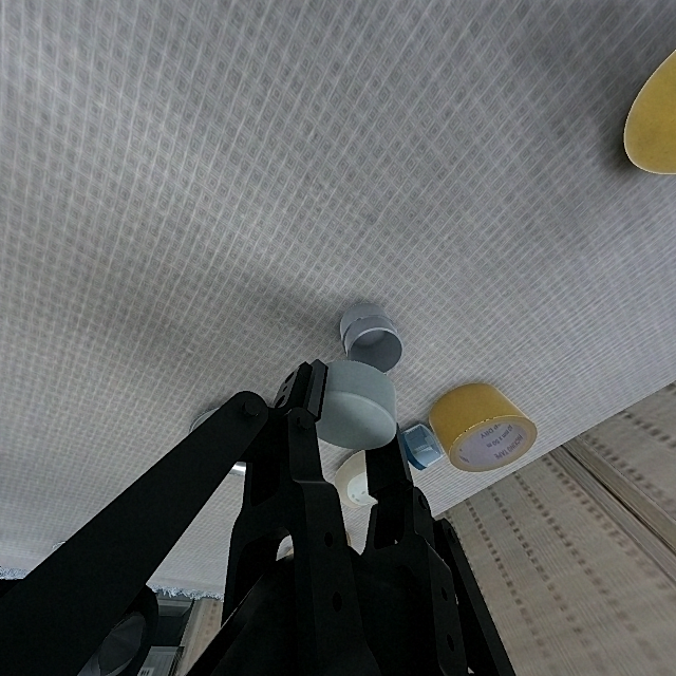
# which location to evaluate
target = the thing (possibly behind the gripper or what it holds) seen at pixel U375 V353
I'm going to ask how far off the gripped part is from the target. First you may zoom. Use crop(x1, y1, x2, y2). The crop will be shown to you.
crop(250, 290, 430, 470)
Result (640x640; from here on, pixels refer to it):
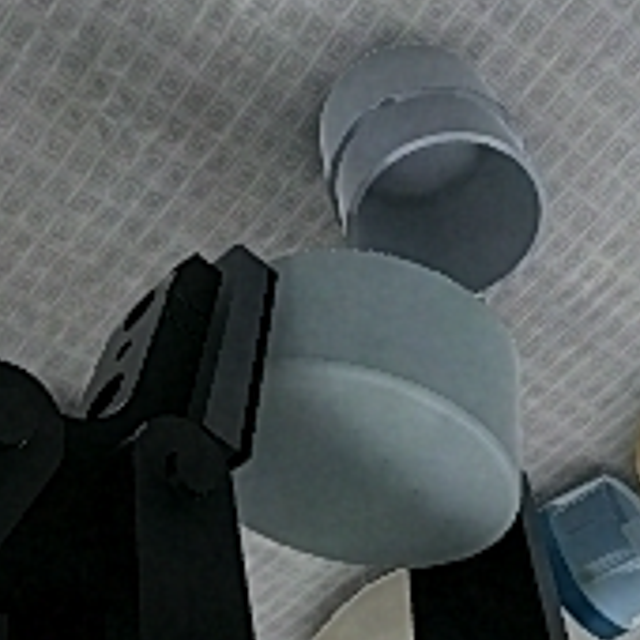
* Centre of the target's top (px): [447, 225]
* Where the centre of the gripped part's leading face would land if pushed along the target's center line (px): [339, 228]
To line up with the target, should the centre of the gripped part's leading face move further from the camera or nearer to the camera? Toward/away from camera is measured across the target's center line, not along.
Further
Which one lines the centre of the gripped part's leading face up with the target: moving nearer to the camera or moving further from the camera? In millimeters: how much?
6.9 mm further
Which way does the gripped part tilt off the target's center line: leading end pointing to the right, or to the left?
Right
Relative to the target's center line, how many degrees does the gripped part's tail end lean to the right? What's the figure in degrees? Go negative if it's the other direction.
-18
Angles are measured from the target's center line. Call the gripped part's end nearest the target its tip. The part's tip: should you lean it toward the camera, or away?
away
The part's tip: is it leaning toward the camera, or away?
toward
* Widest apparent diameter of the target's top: 208 px
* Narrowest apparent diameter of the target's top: 170 px
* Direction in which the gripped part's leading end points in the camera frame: [0.21, -0.60, 0.77]
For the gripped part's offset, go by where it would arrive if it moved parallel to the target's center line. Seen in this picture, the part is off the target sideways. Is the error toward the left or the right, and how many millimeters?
Toward the left, 22.8 mm
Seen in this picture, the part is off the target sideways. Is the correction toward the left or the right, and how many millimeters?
Toward the right, 22.8 mm
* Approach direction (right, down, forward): [-0.06, -0.47, 0.88]
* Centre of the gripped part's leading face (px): [361, 360]
